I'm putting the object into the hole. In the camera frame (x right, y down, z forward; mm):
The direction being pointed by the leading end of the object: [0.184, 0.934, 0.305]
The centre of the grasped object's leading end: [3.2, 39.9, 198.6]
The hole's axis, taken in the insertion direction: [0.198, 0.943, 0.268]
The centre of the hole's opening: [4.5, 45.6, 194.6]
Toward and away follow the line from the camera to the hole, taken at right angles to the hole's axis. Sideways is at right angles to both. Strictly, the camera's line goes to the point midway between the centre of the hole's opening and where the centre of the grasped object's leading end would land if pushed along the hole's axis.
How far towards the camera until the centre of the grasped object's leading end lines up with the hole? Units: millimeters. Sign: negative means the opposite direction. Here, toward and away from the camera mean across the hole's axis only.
5.5

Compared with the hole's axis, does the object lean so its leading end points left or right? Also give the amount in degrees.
left, 1 degree

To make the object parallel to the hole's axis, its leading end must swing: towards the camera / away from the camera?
towards
